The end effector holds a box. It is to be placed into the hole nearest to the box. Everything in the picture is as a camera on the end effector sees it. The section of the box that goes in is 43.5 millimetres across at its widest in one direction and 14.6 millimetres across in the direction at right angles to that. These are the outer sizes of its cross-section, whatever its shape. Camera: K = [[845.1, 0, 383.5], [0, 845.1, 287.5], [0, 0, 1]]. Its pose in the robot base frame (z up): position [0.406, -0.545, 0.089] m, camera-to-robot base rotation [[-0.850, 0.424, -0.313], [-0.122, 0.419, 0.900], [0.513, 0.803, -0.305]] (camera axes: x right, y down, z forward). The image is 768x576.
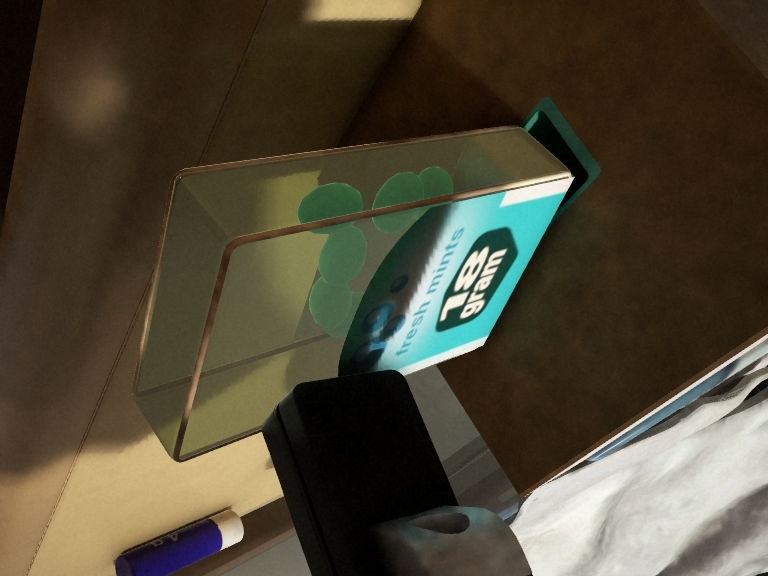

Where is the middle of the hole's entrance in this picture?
[496, 219]
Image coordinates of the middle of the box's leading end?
[500, 241]
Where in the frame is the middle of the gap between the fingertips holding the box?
[327, 389]
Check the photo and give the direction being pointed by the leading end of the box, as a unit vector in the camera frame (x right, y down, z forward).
[0.74, -0.22, 0.64]
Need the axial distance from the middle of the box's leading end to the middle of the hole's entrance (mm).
1.2 mm
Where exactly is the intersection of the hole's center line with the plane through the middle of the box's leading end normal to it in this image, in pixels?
[492, 220]
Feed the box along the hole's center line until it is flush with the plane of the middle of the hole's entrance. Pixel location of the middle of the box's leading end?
[504, 240]
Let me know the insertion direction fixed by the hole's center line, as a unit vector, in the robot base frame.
[-0.92, 0.38, 0.00]
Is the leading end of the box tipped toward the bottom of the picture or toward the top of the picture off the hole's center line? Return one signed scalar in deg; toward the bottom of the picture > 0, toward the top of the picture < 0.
+0.6
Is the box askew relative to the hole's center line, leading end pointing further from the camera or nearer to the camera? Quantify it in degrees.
further, 0.2°
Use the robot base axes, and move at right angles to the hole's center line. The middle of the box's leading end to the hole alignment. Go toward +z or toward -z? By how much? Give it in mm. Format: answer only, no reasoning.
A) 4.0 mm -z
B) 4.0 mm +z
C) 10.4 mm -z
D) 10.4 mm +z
A
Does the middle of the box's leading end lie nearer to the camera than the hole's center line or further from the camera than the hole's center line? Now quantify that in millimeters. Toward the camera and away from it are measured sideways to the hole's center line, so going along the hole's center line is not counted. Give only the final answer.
nearer, 0.5 mm
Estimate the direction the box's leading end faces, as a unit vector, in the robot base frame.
[-0.92, 0.39, 0.01]
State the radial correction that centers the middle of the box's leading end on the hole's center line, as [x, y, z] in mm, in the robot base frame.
[-0.5, -1.3, -4.0]
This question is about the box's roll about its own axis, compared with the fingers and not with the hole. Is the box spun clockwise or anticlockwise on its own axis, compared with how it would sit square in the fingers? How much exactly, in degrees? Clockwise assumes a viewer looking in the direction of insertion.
anticlockwise, 15.6°
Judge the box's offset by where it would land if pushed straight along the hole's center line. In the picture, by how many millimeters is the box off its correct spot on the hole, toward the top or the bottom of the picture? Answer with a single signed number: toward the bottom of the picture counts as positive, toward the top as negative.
+4.2 mm
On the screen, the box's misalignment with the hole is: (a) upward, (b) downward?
(b) downward
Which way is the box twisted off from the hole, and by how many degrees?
Counterclockwise, 14.4°
